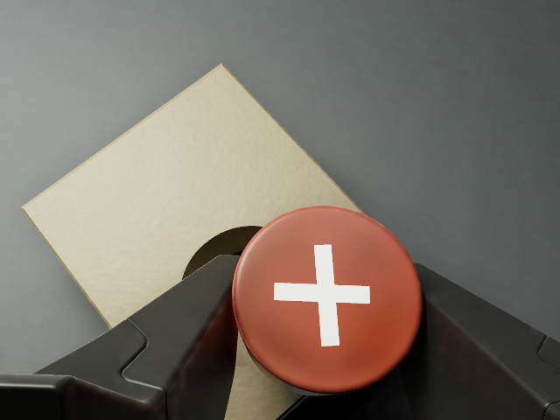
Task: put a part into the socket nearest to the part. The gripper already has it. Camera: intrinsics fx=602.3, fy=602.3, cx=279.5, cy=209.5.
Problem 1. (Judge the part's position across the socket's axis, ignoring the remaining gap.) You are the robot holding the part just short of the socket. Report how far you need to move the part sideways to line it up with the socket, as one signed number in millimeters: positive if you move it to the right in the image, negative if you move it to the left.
-12.7 mm
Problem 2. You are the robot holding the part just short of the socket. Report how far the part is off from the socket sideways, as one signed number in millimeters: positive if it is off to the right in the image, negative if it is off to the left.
+12.7 mm
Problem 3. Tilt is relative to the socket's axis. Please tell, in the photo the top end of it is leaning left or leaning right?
right
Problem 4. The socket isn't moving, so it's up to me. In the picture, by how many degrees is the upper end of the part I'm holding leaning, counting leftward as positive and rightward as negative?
-3.3°
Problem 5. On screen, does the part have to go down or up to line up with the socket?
Up
